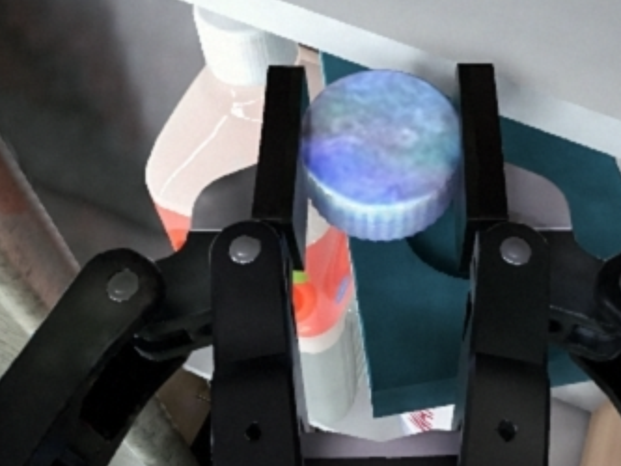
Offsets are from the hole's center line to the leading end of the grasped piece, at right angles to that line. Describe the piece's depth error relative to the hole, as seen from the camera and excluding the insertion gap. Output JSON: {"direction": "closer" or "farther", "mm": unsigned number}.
{"direction": "closer", "mm": 5.3}
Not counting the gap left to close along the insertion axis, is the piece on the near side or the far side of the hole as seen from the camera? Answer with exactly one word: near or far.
near
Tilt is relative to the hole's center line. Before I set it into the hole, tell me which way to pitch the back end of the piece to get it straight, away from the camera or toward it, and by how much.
Away from the camera by 7°
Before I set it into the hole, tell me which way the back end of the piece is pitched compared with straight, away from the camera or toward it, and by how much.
Toward the camera by 7°
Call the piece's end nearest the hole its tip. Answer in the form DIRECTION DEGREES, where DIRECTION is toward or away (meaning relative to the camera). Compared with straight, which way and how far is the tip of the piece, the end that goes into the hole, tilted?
away 7
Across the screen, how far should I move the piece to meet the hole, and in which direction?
20.8 mm to the right
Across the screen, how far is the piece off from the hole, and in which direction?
20.8 mm to the left
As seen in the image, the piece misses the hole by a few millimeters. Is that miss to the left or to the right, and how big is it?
To the left, 20.8 mm
